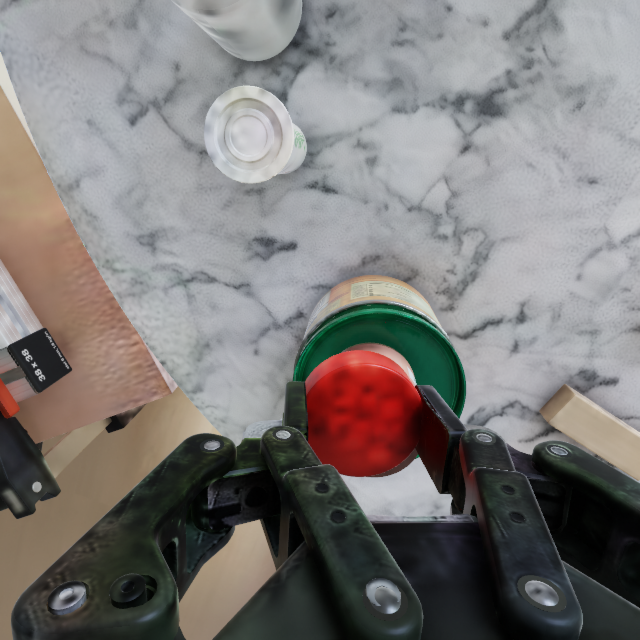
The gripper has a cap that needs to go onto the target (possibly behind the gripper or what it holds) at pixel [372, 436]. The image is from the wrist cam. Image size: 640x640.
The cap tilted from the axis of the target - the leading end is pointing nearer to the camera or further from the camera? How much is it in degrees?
3 degrees further
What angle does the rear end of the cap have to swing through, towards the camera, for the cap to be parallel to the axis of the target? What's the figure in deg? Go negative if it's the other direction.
-3
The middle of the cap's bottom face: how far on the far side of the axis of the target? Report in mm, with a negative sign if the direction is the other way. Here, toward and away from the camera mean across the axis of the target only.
-17.2
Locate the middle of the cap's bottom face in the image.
[357, 405]
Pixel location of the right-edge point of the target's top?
[424, 435]
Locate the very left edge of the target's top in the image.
[322, 436]
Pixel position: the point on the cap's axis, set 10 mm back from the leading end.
[360, 417]
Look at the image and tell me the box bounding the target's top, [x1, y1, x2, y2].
[323, 391, 422, 478]
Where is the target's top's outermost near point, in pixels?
[371, 390]
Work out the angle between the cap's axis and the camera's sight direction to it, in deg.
27
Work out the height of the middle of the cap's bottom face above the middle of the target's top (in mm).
5.8
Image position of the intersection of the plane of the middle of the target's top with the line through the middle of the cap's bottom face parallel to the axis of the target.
[357, 397]
